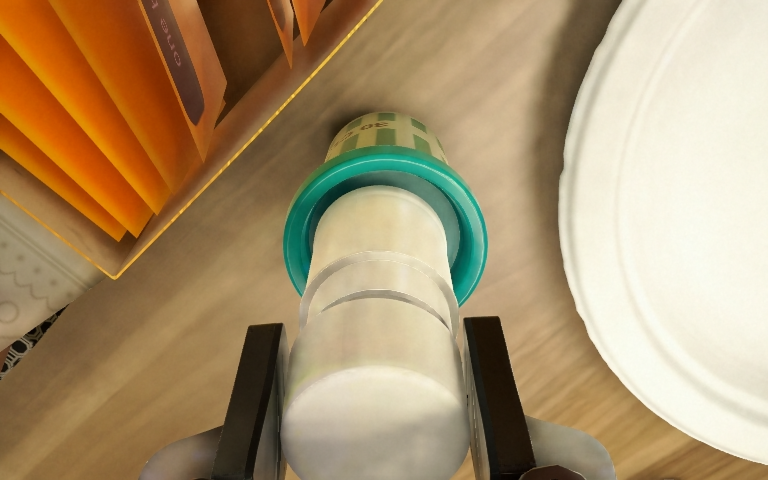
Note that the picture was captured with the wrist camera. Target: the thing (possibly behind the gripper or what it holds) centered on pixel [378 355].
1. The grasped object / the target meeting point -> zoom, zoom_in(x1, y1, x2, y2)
zoom_in(250, 150, 580, 480)
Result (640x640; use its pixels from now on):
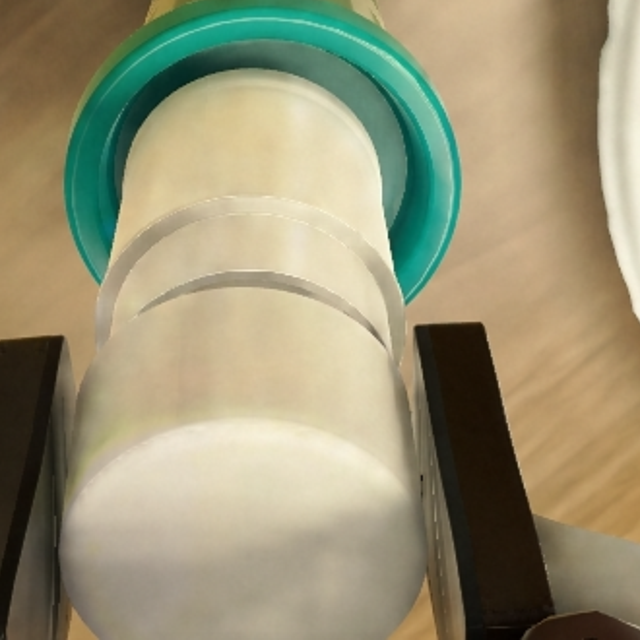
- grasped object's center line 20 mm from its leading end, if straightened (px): (237, 561)
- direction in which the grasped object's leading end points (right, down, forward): [-0.01, -0.51, 0.86]
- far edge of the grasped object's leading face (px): (237, 546)
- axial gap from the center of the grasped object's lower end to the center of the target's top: 4 mm
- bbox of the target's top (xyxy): [101, 270, 398, 517]
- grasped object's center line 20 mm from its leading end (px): (243, 573)
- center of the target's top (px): (248, 399)
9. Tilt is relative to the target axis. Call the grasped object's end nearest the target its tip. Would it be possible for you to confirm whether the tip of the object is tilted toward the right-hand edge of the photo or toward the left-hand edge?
It is tilted toward the left-hand edge.
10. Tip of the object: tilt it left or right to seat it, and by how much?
Right by 2°
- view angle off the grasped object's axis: 40°
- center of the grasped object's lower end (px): (242, 422)
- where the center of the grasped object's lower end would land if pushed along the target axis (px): (243, 399)
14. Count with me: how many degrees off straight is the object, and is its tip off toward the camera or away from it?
4 degrees, toward the camera.
